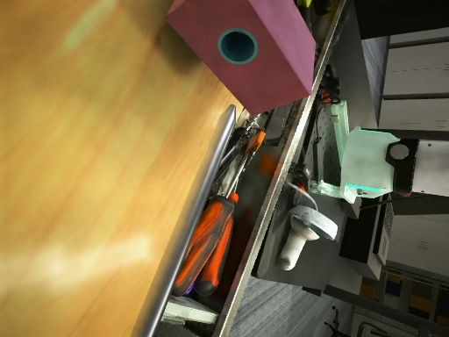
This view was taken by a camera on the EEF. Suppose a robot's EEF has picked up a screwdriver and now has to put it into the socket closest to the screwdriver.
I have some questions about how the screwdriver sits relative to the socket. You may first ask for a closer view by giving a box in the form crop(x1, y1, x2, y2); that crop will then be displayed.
crop(150, 0, 370, 220)
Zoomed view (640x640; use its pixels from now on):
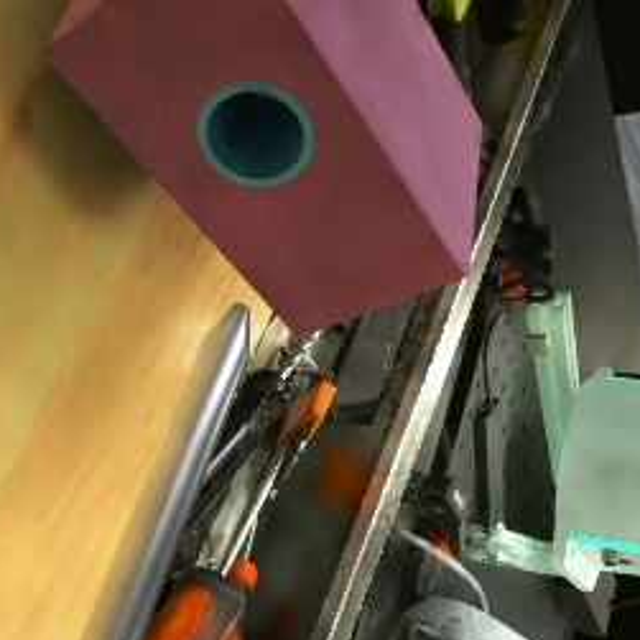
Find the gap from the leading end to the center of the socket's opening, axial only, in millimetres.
21
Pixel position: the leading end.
(241, 308)
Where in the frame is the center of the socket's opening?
(254, 137)
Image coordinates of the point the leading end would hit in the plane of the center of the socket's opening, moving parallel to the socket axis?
(283, 154)
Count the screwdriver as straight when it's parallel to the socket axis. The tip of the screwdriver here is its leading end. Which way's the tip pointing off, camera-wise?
Toward the camera.
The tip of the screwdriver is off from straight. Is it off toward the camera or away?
toward
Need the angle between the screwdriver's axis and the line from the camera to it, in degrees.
58
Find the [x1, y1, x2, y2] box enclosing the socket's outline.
[206, 91, 304, 179]
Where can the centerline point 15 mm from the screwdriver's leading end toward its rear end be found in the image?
(179, 459)
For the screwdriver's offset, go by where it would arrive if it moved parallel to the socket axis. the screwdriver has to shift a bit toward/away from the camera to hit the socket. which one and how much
toward, 1 mm
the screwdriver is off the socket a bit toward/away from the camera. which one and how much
away, 1 mm
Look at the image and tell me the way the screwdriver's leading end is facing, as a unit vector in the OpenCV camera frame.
[0.34, -0.88, 0.33]
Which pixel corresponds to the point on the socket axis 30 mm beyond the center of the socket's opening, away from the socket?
(182, 377)
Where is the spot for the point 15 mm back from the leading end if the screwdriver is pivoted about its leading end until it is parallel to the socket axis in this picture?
(203, 451)
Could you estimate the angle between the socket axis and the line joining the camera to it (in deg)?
37
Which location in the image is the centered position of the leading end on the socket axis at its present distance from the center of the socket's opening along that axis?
(208, 290)
